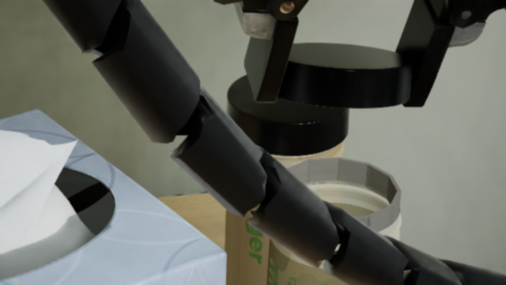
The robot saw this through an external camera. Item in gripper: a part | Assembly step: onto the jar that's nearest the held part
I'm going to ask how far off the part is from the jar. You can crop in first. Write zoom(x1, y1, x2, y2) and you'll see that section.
zoom(230, 0, 490, 260)
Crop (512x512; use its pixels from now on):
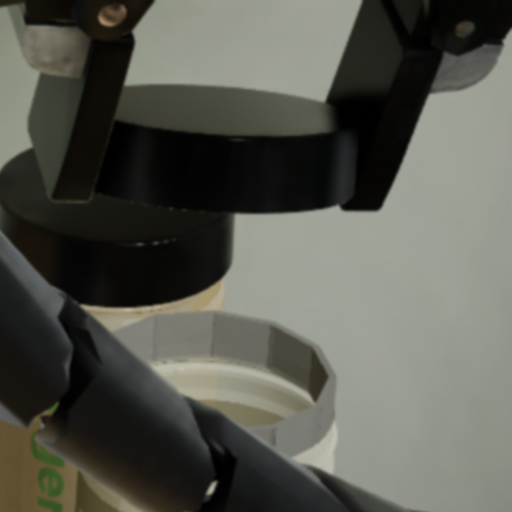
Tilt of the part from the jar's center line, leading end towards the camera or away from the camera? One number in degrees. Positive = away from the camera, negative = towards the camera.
-15.2
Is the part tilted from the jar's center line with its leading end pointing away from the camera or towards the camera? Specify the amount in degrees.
Towards, 15.2°
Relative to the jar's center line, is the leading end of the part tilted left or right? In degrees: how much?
Left, 0.3°
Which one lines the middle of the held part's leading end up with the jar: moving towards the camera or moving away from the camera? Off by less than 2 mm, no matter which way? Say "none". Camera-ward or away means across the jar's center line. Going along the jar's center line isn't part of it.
none
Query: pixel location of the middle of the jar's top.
(213, 369)
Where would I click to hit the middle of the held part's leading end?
(210, 183)
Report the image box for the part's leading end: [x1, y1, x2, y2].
[66, 154, 354, 214]
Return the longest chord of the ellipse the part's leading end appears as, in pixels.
288 px
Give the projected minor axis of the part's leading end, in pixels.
57 px
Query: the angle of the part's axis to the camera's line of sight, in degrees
78.6°
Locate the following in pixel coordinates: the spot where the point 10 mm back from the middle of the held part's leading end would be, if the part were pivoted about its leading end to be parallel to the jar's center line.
(213, 131)
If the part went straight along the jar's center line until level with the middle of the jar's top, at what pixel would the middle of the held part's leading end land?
(197, 370)
